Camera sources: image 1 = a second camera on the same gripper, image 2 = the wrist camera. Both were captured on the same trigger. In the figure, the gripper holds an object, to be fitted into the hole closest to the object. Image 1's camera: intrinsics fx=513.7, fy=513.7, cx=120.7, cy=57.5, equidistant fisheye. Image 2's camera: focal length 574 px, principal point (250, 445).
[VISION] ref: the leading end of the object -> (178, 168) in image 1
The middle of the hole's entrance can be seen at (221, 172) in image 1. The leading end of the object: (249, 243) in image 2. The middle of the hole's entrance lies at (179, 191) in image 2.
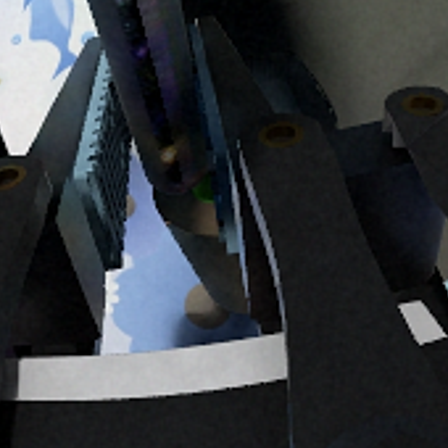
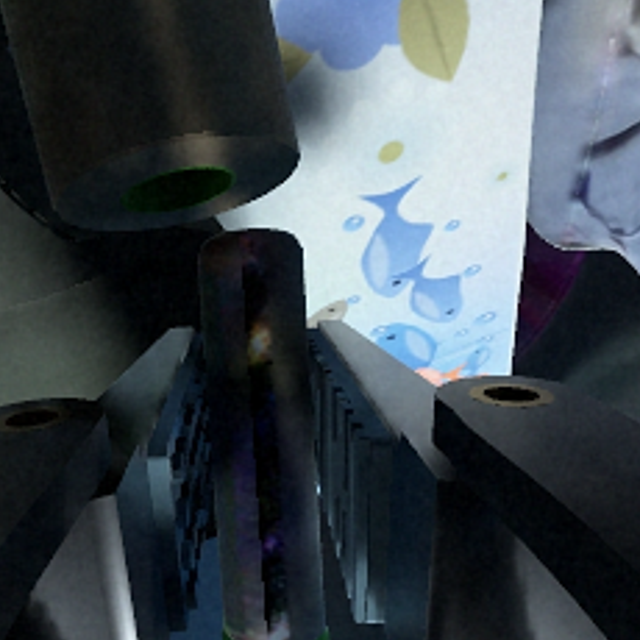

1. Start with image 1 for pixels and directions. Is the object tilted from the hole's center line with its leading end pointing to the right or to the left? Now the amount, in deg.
Left, 8.6 deg

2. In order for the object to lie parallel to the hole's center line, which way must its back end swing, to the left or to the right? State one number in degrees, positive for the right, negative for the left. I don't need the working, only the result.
-8.6

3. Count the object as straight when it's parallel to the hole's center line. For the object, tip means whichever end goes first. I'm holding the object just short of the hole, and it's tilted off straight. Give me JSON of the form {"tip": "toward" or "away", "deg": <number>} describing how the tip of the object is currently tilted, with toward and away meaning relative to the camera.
{"tip": "away", "deg": 5.7}

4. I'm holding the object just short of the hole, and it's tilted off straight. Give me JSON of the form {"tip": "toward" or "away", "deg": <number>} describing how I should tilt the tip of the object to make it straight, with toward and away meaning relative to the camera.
{"tip": "toward", "deg": 5.7}

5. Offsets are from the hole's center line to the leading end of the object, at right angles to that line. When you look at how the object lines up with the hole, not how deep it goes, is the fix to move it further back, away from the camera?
Yes

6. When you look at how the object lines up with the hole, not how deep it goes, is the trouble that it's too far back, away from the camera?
No
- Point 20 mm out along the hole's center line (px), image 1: (202, 126)
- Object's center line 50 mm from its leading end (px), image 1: (142, 20)
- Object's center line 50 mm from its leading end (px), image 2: (264, 535)
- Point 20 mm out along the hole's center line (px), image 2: (205, 305)
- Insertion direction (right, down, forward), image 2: [-0.22, -0.97, -0.13]
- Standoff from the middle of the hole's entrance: 12 mm
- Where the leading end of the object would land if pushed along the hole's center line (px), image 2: (233, 169)
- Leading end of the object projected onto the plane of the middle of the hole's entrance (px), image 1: (190, 194)

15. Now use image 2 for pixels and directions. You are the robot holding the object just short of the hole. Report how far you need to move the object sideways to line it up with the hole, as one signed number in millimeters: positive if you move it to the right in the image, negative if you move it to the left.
-10 mm

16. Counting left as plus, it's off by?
-10 mm
